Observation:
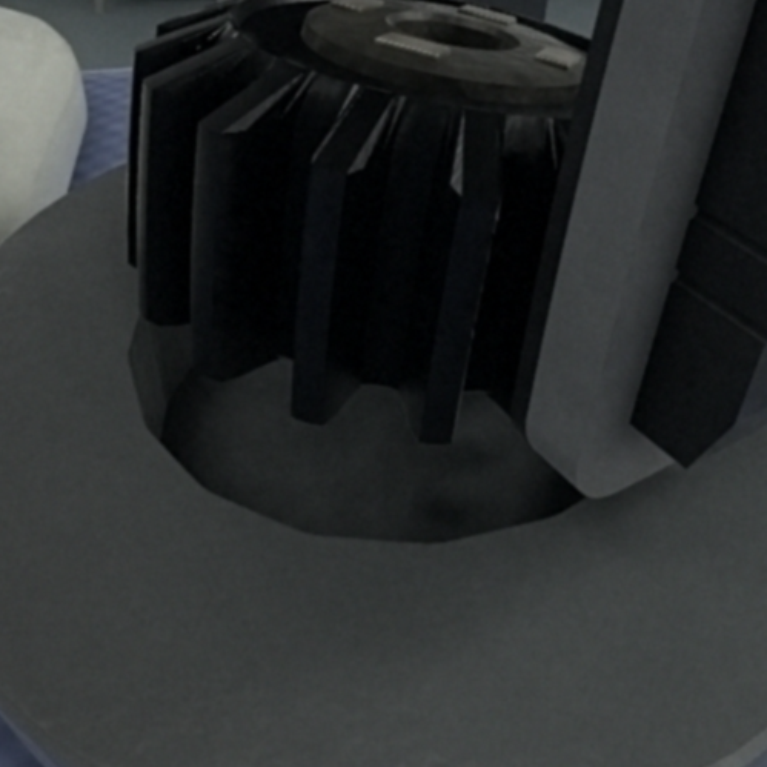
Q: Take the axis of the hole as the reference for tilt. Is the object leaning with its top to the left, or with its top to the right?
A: Top to the right
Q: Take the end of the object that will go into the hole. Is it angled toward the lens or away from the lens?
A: Toward the lens
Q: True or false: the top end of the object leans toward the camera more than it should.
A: False
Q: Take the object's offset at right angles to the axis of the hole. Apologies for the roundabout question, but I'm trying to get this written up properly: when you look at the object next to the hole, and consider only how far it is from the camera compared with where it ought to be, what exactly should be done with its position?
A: Move it closer to the camera
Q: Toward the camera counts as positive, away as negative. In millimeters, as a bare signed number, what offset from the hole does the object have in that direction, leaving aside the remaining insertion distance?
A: -0.7
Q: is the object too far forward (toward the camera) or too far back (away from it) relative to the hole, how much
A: too far back, 0.7 mm
